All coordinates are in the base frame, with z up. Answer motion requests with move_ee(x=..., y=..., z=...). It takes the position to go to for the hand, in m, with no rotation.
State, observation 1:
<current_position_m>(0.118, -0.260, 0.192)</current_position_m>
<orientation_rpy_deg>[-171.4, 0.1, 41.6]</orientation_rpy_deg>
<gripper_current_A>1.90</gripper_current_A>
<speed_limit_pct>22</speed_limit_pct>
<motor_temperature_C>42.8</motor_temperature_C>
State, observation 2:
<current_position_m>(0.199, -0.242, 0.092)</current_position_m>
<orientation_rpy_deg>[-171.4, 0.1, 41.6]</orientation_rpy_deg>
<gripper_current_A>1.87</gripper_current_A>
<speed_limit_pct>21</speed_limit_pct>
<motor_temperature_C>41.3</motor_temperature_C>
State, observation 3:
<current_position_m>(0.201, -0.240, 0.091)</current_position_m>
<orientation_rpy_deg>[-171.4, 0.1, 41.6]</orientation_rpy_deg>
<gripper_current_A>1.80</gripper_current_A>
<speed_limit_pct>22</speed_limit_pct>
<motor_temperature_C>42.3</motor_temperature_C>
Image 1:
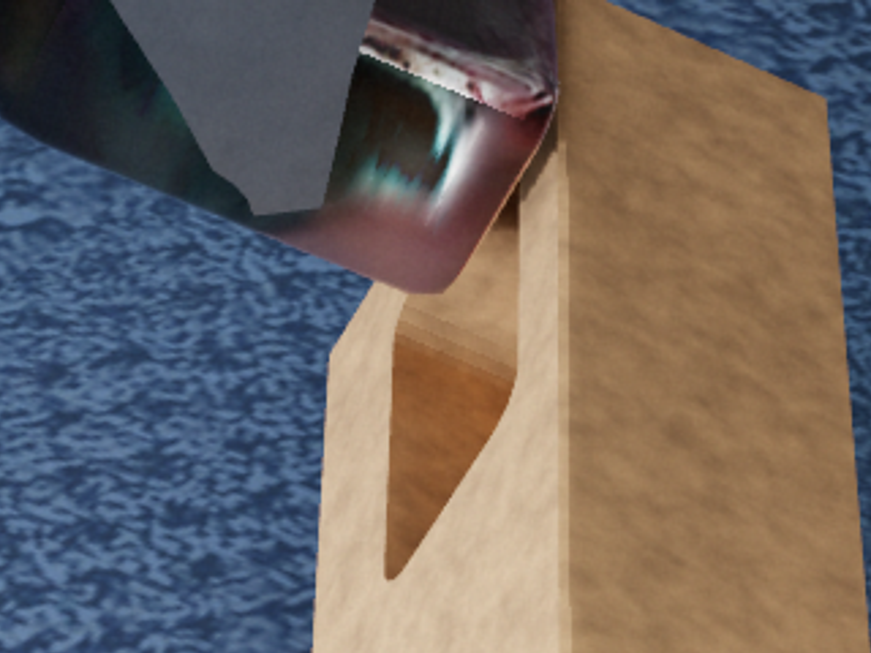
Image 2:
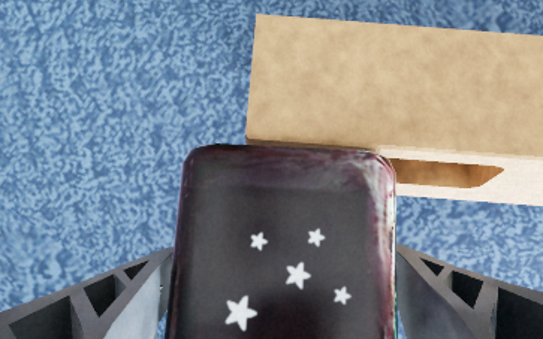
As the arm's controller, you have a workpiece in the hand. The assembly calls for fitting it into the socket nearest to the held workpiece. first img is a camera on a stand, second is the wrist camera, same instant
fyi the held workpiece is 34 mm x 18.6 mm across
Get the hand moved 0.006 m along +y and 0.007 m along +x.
move_ee(x=0.208, y=-0.234, z=0.091)
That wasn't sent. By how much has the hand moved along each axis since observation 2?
(0.002, 0.002, -0.001)
